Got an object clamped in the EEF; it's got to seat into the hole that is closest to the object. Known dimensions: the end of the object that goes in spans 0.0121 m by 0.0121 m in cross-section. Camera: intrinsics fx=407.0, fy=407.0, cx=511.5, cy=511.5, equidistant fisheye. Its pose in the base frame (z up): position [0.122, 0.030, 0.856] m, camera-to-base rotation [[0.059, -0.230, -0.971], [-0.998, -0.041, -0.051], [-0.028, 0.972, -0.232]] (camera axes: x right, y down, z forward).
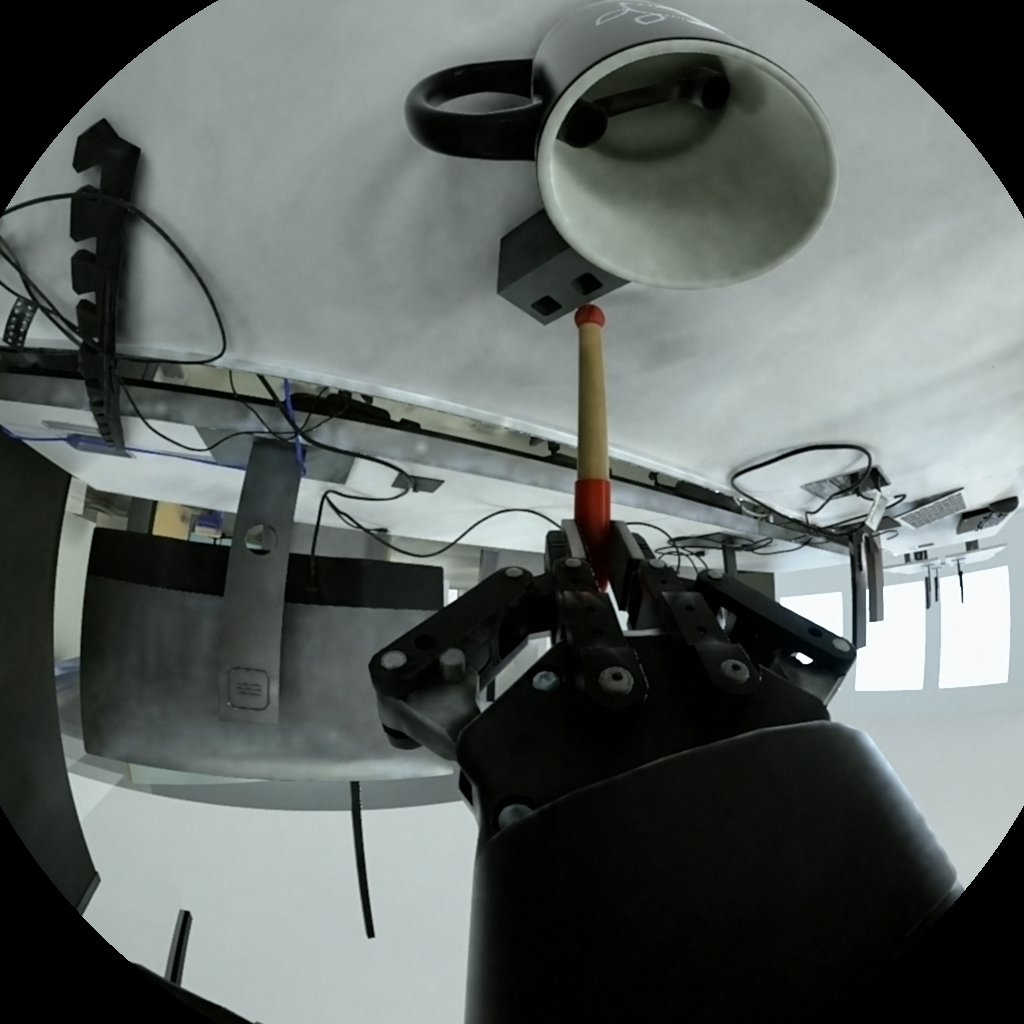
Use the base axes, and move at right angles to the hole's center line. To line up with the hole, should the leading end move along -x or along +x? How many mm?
7.2 mm +x
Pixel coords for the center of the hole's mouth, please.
(586, 284)
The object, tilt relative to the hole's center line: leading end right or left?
Right
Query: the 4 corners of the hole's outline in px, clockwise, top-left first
(567, 282), (588, 271), (604, 285), (583, 296)
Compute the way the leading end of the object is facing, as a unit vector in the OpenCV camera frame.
[0.04, -0.99, 0.10]
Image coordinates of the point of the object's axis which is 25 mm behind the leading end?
(591, 351)
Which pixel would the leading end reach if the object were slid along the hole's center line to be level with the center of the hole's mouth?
(587, 294)
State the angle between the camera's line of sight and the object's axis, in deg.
55
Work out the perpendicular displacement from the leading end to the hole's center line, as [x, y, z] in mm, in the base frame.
[7.2, 2.4, 0.0]
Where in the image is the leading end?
(589, 308)
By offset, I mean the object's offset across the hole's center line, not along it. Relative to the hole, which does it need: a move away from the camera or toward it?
toward
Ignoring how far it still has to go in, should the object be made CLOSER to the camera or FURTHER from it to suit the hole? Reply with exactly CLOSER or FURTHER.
CLOSER
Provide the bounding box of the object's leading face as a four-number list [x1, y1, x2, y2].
[577, 301, 601, 314]
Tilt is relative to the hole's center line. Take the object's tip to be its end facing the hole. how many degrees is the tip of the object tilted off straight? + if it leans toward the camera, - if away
+7°
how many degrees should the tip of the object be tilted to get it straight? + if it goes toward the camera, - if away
-7°
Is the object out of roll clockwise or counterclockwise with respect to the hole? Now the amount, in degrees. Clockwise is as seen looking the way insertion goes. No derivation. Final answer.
1 degree clockwise
